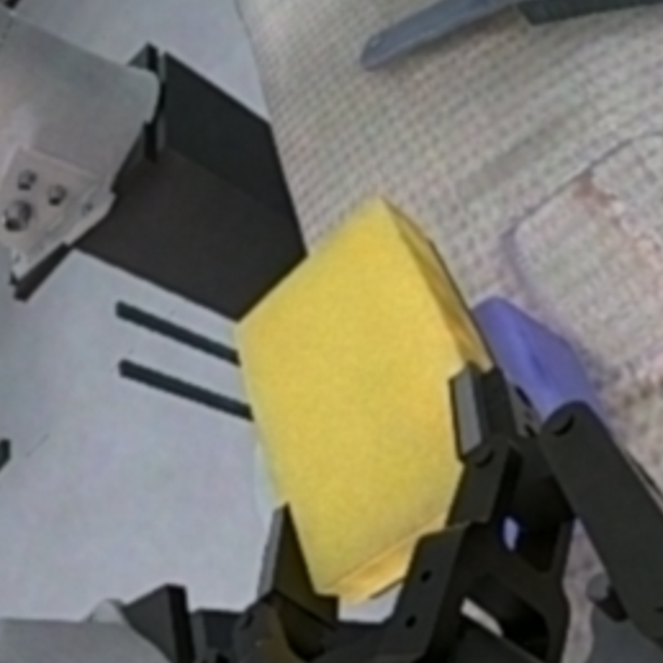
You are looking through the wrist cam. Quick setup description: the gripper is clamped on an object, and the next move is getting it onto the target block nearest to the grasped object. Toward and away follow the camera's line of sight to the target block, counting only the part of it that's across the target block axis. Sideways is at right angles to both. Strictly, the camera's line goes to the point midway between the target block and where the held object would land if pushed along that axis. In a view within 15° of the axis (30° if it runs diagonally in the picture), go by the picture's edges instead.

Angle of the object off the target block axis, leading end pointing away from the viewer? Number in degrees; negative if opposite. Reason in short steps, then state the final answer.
If it were straight, the object would be seen about 40° from end-on
It's seen about 41° from end-on
Its rear end leans 41 - 40 = 1° away from the viewer, so its leading end points toward the viewer
Final answer: -1
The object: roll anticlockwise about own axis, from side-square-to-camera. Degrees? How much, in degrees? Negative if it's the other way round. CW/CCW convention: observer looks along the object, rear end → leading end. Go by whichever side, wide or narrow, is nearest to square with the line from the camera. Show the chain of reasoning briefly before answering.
Across its leading end, its midline runs from (327, 467) to (489, 346)
Square to the camera, that would run from (358, 509) to (449, 311)
So it's rolled about 36° clockwise
Final answer: -36
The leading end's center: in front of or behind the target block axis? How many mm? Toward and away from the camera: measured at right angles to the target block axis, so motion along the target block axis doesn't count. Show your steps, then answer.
Leading end at (404, 410), target block at (444, 429)
Gap along the axis ≈ 14.8 mm
Pushed straight on, it lands at (430, 422)
Its miss has a component of 15.2 px away from the viewer
Scale that way ≈ 2.5 px/mm
Offset = 15.2 / 2.5 = 6.1 mm
Final answer: Behind, 6.1 mm
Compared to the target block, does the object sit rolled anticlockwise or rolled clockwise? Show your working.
Across its leading end, its midline runs from (327, 467) to (489, 346)
Matched to the target block, that would run from (326, 463) to (491, 350)
So it's rolled about 3° anticlockwise
Final answer: Anticlockwise
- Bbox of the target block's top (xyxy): [339, 289, 576, 572]
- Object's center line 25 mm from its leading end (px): (351, 385)
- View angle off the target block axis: 36°
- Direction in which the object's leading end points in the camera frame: [0.58, 0.24, 0.78]
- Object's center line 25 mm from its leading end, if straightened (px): (352, 386)
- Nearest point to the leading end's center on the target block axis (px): (417, 417)
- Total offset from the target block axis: 6.1 mm
